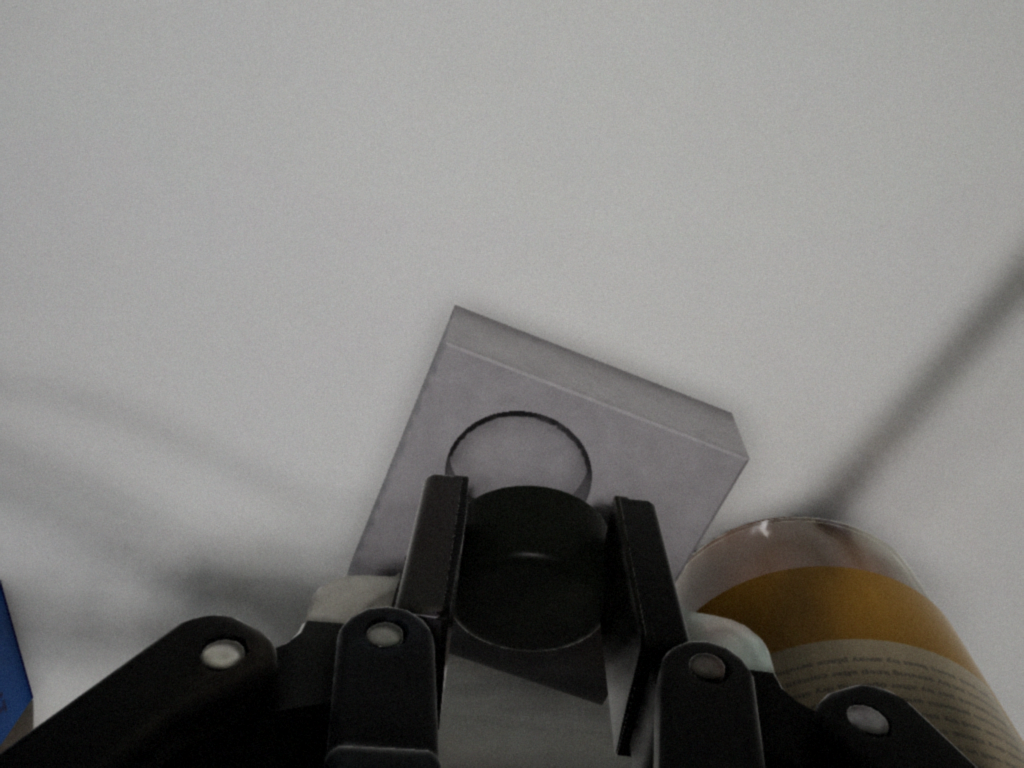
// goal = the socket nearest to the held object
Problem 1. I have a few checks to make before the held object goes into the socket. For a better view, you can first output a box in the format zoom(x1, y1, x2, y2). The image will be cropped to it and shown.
zoom(390, 320, 740, 670)
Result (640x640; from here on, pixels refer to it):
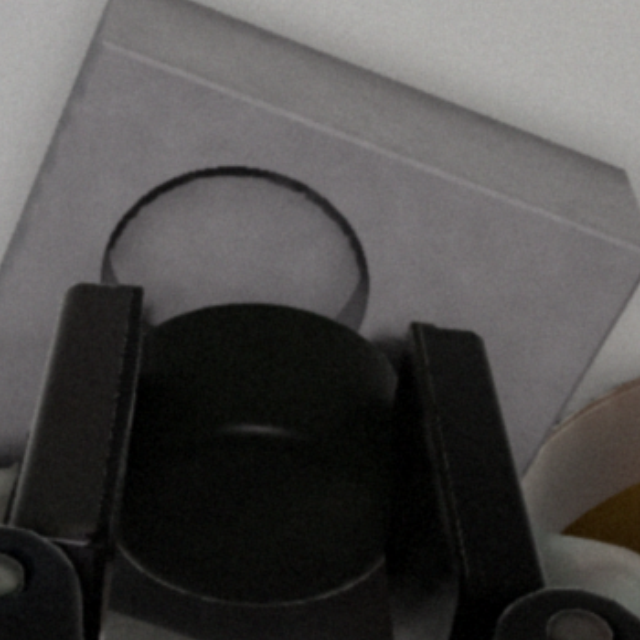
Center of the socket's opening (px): (234, 286)
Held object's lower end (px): (256, 400)
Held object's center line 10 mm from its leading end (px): (252, 482)
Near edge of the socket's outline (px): (239, 166)
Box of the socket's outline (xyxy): [101, 166, 369, 399]
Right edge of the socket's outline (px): (369, 293)
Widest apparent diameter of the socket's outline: 268 px
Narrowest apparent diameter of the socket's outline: 231 px
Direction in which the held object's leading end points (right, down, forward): [0.05, -0.66, 0.75]
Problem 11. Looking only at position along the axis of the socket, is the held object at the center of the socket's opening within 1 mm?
No
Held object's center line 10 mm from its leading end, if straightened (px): (254, 461)
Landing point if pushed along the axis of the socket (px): (260, 285)
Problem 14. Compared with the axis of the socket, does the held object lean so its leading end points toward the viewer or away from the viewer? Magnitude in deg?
16 deg toward
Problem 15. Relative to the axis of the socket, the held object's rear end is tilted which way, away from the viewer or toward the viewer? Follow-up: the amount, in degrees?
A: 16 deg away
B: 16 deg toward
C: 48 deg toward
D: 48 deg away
A
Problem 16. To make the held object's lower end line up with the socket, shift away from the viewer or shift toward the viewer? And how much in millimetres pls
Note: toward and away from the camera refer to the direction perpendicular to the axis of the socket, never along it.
0.4 mm away
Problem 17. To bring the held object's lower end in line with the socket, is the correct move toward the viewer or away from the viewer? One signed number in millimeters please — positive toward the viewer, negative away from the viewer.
-0.4
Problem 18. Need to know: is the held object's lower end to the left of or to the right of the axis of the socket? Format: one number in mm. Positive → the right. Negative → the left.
2.8
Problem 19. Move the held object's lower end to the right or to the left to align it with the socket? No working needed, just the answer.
Left
